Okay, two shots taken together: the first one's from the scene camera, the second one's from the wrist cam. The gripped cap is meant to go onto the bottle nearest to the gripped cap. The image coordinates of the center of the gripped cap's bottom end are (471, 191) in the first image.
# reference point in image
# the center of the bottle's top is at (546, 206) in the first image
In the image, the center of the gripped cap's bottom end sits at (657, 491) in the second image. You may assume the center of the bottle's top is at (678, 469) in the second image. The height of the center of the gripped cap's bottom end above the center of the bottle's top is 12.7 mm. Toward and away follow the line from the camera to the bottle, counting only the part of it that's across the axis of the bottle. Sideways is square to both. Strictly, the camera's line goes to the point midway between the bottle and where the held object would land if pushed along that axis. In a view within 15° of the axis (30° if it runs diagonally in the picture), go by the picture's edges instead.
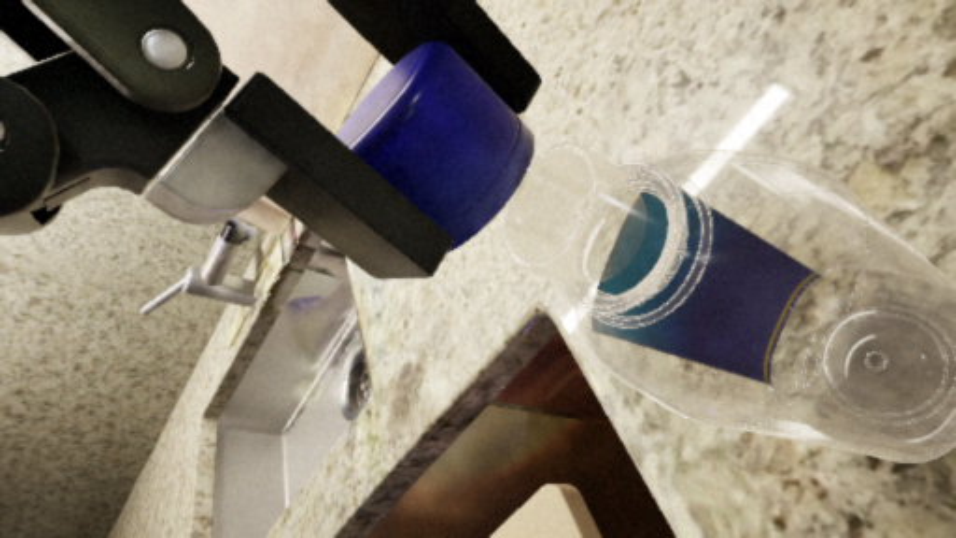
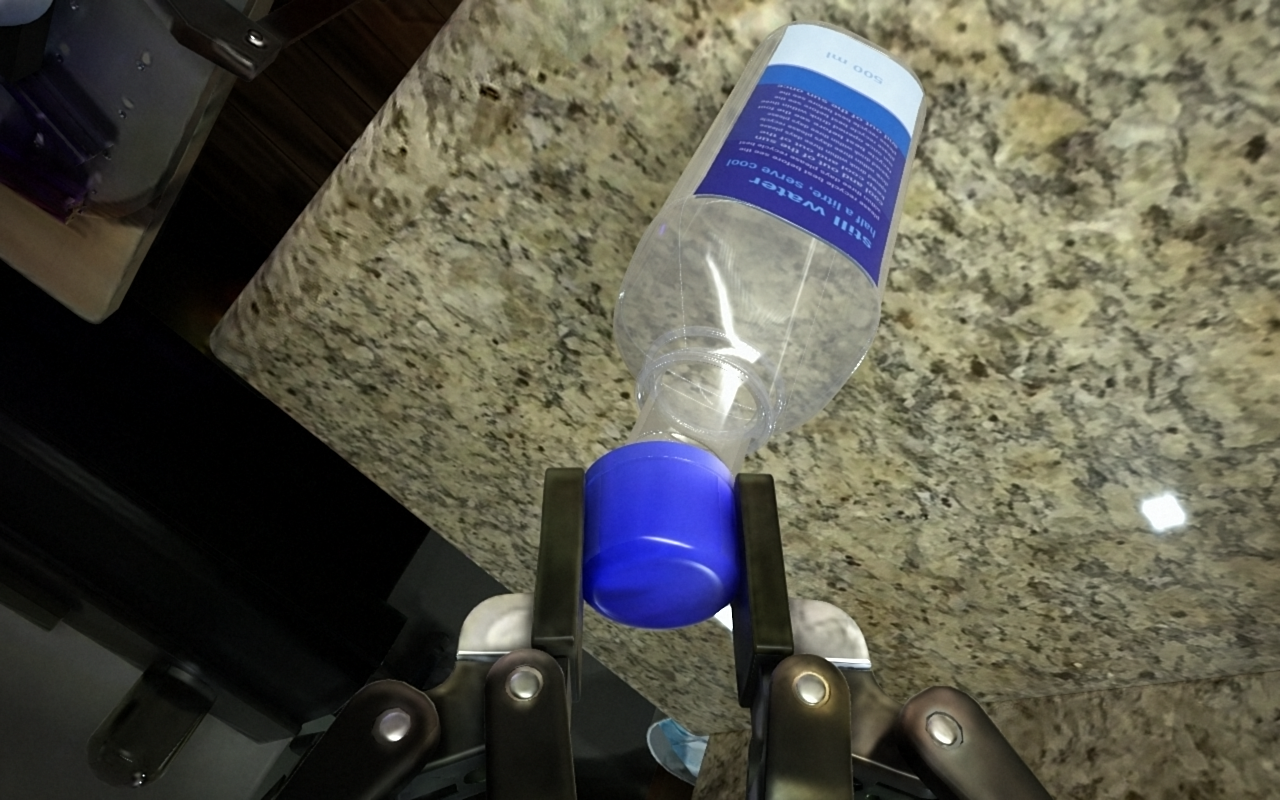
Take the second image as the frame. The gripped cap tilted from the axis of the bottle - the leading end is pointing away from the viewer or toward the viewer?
Away

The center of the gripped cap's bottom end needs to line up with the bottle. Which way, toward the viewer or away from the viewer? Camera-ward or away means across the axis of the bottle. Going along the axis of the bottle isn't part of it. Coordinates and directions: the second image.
Away

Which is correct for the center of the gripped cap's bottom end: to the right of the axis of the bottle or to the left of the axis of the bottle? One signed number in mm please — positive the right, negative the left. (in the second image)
-2

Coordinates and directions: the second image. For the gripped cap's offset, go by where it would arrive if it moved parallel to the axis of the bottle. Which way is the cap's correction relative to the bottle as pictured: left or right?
Right
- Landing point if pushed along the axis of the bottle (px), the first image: (521, 213)

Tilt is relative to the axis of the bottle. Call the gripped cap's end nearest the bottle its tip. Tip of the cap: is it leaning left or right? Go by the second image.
Left.

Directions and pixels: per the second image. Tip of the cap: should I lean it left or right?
Right.
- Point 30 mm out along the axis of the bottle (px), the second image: (631, 582)
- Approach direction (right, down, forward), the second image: [0.33, -0.67, 0.67]
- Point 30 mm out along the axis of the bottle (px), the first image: (411, 142)
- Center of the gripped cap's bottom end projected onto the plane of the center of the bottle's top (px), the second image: (676, 446)
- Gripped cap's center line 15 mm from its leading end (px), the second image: (658, 555)
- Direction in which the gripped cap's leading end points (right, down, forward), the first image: [0.68, 0.56, 0.47]

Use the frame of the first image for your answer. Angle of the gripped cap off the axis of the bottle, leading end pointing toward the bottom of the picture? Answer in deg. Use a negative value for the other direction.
17

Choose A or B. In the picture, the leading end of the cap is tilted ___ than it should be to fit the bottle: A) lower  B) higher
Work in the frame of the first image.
A

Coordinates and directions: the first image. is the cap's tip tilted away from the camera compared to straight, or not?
no
